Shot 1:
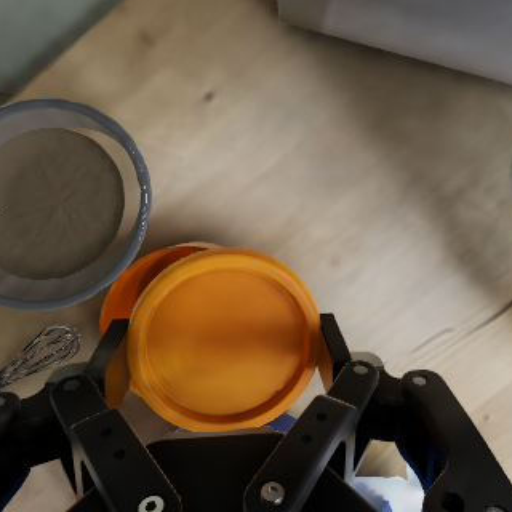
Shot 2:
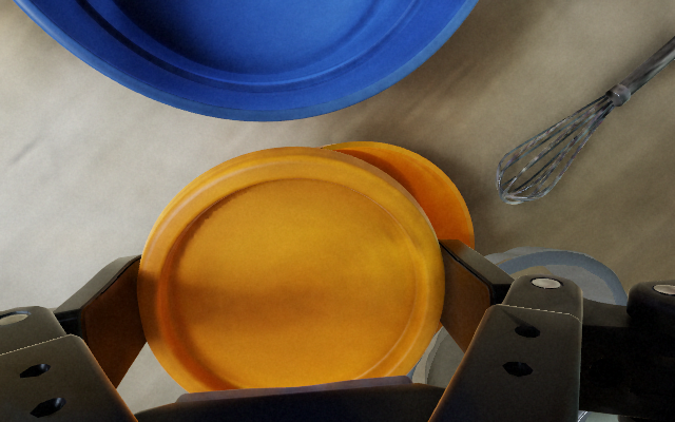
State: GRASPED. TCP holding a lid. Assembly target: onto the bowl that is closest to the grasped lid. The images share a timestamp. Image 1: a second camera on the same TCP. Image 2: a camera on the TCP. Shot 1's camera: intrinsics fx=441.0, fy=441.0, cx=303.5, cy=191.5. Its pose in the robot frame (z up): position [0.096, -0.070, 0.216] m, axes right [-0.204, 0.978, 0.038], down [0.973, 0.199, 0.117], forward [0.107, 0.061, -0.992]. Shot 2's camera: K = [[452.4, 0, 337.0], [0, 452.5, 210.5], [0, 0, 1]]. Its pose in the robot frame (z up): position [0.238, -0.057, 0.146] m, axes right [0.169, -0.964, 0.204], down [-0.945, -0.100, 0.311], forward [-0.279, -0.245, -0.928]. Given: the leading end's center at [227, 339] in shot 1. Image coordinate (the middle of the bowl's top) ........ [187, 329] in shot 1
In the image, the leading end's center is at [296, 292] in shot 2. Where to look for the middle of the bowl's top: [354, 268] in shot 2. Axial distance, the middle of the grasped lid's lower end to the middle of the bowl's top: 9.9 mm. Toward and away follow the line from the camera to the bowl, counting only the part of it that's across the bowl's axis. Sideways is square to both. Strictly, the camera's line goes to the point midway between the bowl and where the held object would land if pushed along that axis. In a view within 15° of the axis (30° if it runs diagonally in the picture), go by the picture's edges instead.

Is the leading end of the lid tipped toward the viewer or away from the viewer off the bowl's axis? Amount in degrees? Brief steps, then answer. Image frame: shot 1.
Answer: If it were straight, the lid would be seen about 26° from end-on
It's seen about 24° from end-on
Its back end leans 26 - 24 = 2° toward the viewer, so its leading end points away from the viewer
So: away, 2 degrees
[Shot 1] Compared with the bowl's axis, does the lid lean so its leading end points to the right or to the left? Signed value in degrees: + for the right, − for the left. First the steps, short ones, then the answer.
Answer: Leading end at [227, 339]
10 mm back along its center line: [226, 350]
If it were straight, that would be at [223, 350]
The difference has a component of 2.4 px to the right
At about 2.54 px/mm, that's 2.4 / 2.54 = 0.9 mm
Its back end leans asin(0.9 / 10) = 5° that way, so its leading end points to the left
So: -5
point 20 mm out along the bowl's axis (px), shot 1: [176, 351]
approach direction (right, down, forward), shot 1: [-0.04, -0.12, 0.99]
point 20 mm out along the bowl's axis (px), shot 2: [373, 302]
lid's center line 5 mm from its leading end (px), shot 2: [296, 302]
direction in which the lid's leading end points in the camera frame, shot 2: [-0.10, -0.33, 0.94]
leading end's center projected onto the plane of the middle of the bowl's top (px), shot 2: [291, 275]
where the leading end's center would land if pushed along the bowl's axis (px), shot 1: [230, 329]
